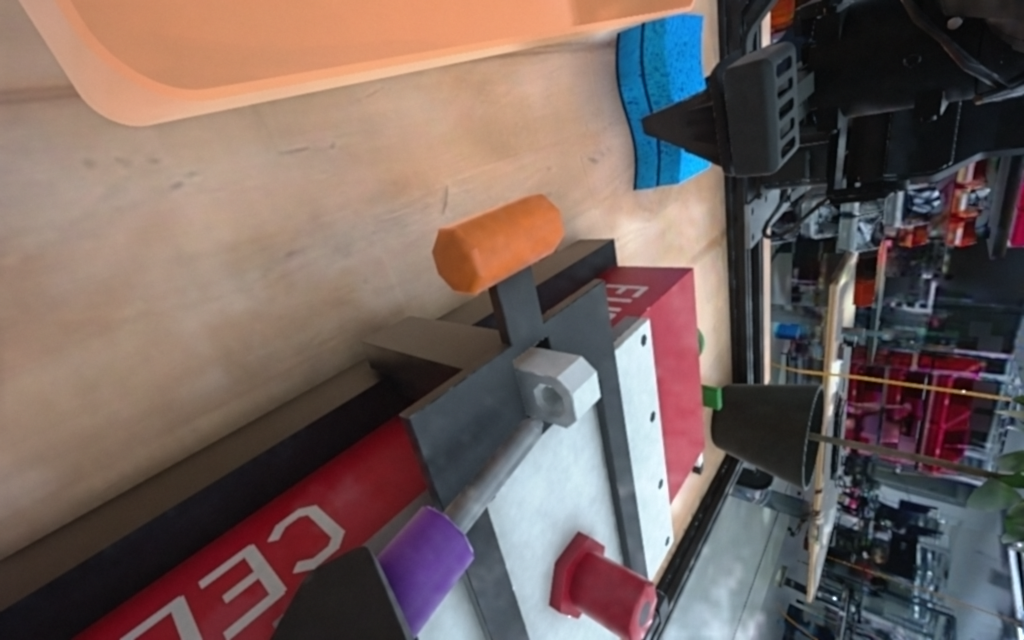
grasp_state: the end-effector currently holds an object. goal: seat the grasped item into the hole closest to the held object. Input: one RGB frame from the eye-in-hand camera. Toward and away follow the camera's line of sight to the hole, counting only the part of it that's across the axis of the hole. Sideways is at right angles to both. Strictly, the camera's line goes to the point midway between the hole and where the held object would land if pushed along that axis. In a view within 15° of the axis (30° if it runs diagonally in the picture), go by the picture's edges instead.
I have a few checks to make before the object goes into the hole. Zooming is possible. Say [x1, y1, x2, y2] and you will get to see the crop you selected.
[440, 330, 600, 490]
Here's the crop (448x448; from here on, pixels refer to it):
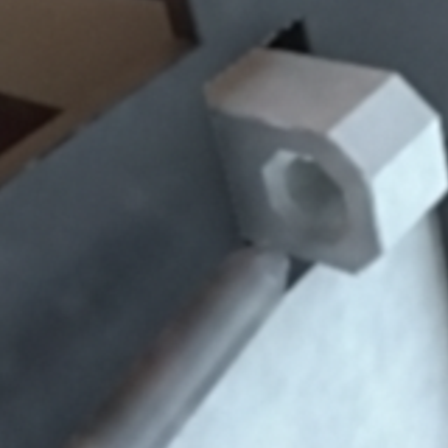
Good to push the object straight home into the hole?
Not yet. Tilt the object's back end 7 degrees toward the top of the picture, pivoting on its leading end. Shift the object 1.7 mm toward the top of the picture and 0.7 mm away from the viewer. Then guide it straight in.
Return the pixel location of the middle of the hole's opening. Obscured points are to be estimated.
(307, 198)
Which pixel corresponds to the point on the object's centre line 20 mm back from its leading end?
(141, 416)
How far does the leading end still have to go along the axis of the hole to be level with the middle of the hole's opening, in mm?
7.1 mm
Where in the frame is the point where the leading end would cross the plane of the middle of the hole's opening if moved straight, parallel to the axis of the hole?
(322, 209)
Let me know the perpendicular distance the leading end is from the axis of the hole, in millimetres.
1.8 mm
